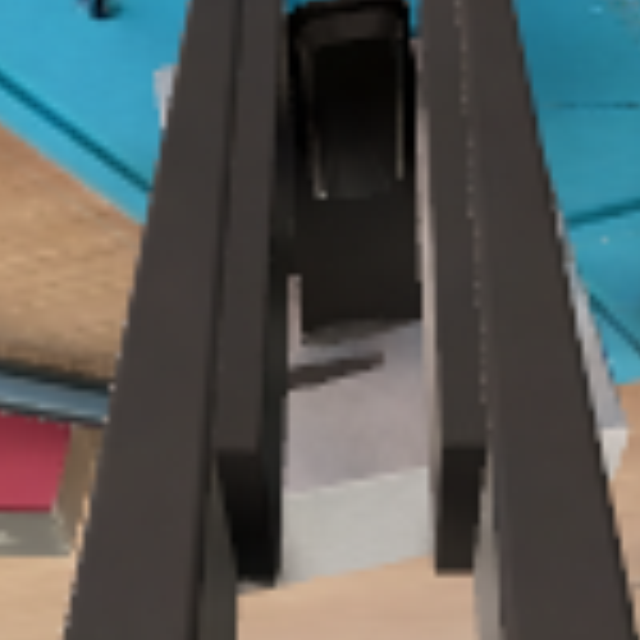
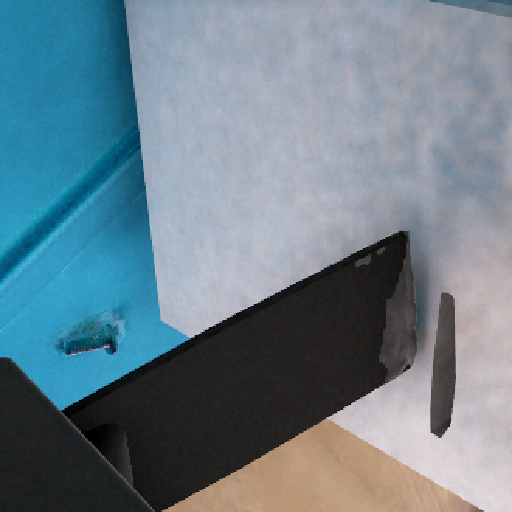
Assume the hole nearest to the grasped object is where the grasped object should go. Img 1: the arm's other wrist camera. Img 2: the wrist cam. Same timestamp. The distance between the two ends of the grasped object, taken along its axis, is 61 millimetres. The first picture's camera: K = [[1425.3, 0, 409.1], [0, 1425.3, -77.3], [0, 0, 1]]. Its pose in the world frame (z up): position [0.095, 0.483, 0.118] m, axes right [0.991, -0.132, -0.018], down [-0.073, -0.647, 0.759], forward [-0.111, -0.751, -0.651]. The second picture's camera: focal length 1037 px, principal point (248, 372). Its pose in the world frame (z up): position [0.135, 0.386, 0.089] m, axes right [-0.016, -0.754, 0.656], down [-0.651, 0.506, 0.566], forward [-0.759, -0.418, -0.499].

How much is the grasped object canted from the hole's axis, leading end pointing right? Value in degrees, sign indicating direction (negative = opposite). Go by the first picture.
1

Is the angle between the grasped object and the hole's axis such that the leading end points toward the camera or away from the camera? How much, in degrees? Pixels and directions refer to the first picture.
toward, 1 degree

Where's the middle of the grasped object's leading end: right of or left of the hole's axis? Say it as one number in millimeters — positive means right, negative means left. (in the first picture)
5.8

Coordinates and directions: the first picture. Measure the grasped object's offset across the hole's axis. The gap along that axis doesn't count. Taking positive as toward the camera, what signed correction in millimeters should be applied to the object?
+3.9 mm

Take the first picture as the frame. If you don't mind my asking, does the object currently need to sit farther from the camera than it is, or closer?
closer

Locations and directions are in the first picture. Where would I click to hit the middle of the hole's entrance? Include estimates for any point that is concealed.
(316, 374)

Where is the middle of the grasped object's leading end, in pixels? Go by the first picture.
(366, 335)

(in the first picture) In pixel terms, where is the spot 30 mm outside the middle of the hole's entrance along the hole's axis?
(306, 245)

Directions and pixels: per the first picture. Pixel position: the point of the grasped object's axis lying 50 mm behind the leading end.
(354, 81)

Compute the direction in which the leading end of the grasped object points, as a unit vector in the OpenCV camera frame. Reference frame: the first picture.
[0.00, 0.66, 0.75]

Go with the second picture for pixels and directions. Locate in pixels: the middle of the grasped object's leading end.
(416, 299)

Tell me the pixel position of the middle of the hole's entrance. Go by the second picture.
(444, 369)

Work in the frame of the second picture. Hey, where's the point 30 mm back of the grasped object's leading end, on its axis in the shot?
(145, 450)

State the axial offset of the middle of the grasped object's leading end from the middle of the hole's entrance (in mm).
0.7 mm

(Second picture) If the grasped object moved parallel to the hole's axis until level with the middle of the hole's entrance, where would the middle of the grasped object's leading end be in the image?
(421, 297)

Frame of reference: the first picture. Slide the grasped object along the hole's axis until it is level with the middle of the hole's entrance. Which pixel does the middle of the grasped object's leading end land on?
(366, 338)
